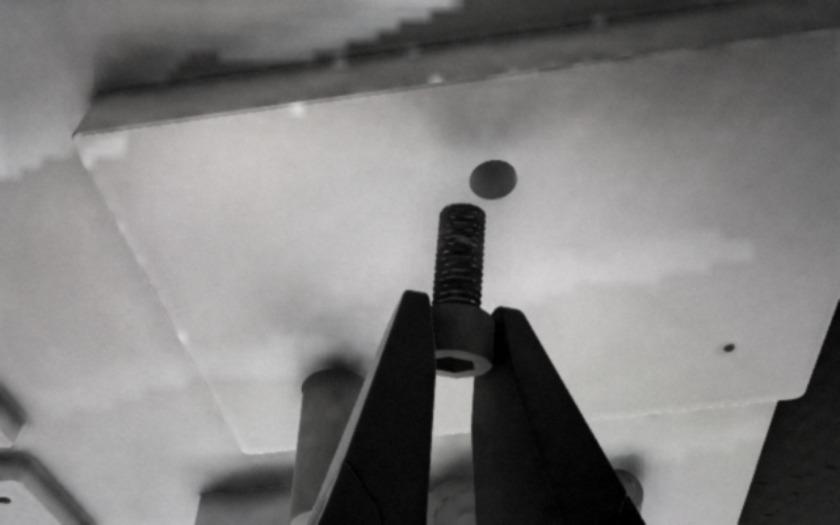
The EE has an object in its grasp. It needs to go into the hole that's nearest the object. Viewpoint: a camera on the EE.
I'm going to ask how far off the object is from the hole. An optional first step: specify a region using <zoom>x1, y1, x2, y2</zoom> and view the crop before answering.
<zoom>290, 60, 610, 380</zoom>
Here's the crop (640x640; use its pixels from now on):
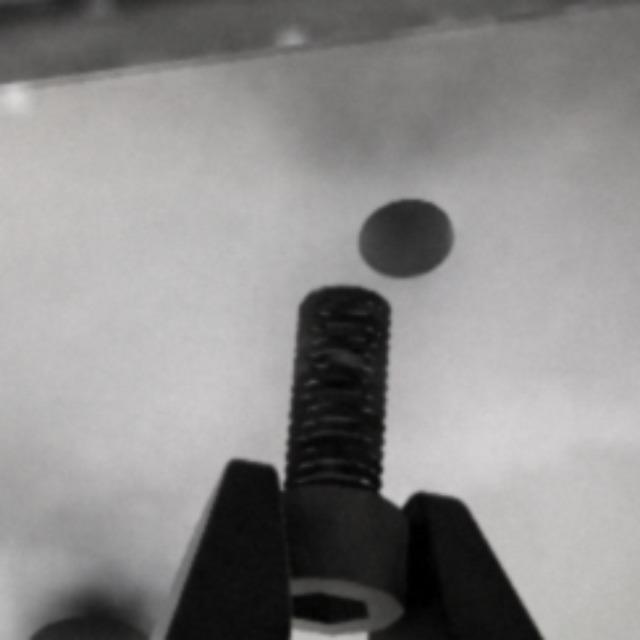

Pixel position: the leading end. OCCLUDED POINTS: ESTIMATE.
(344, 306)

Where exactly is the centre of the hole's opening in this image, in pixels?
(406, 239)

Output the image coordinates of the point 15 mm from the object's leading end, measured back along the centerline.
(334, 457)

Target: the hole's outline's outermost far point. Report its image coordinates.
(411, 277)

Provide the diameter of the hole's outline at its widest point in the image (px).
95 px

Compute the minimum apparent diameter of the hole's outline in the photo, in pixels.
76 px

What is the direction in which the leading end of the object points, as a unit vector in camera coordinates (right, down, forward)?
[0.09, -0.88, 0.47]

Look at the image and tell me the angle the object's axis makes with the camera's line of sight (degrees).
58 deg

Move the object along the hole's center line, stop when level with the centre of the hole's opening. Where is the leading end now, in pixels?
(336, 228)

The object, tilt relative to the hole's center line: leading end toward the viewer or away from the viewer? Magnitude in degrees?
toward, 18 deg

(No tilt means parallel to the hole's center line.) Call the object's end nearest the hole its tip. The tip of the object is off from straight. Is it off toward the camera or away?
toward

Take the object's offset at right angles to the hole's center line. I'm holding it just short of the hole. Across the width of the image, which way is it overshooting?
To the left.

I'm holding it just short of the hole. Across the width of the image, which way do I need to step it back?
To the right.

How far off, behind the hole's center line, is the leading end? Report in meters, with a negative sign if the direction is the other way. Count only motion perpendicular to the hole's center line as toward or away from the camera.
-0.003

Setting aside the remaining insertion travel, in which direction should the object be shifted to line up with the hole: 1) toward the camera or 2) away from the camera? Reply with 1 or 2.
2

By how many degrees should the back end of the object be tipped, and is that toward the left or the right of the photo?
9°, toward the right.

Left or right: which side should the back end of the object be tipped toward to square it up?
Right
